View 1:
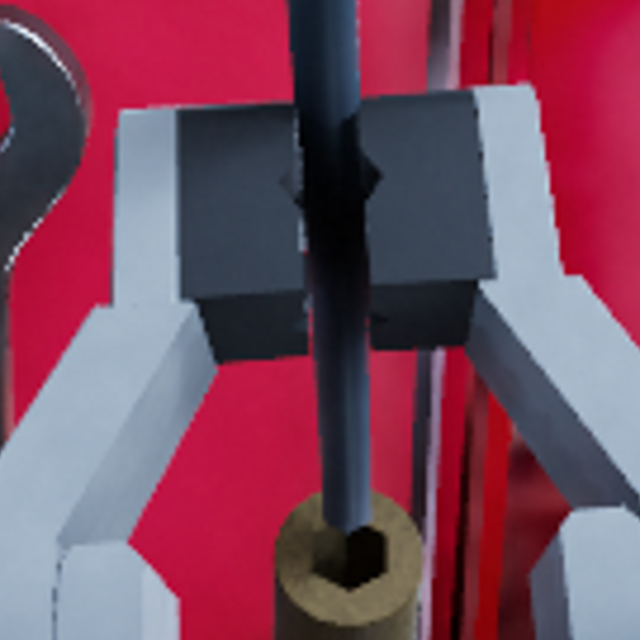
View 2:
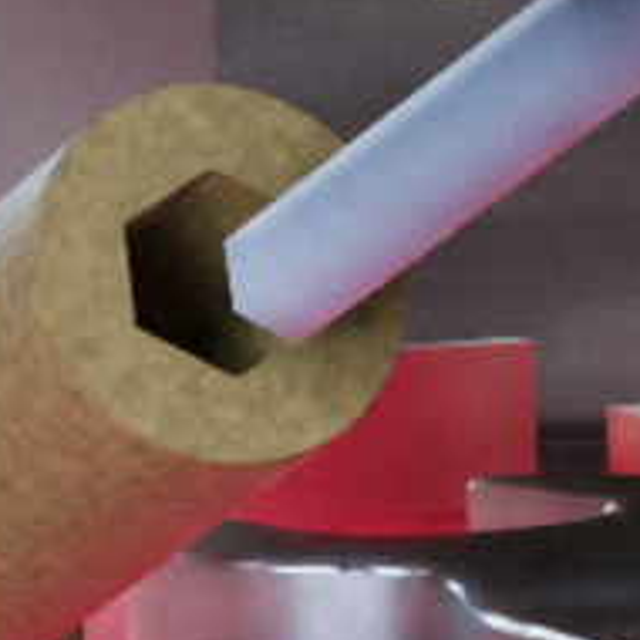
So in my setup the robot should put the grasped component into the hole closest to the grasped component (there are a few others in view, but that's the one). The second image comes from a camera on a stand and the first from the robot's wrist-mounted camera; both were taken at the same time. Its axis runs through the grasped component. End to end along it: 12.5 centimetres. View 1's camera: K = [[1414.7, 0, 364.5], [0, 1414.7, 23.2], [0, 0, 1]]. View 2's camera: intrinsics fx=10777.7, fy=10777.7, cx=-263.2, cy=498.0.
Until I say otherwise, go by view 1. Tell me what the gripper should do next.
Swing the grasped component's rear end 3° right, pivoting on its leading end. Shift the grasped component 1.8 mm to the near side. Then push it straight in.
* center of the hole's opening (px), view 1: [349, 552]
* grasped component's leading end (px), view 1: [347, 508]
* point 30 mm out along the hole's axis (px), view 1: [358, 393]
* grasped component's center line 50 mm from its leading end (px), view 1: [330, 213]
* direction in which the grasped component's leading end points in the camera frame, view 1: [0.02, 0.75, 0.66]
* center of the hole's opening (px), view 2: [224, 272]
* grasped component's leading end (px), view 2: [286, 275]
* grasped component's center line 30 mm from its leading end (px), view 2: [586, 52]
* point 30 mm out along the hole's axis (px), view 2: [476, 74]
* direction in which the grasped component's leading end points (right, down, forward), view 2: [-0.36, 0.28, 0.89]
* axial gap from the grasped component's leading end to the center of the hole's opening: 6.1 mm
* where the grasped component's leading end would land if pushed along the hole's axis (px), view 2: [236, 313]
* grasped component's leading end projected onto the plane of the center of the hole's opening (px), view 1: [345, 538]
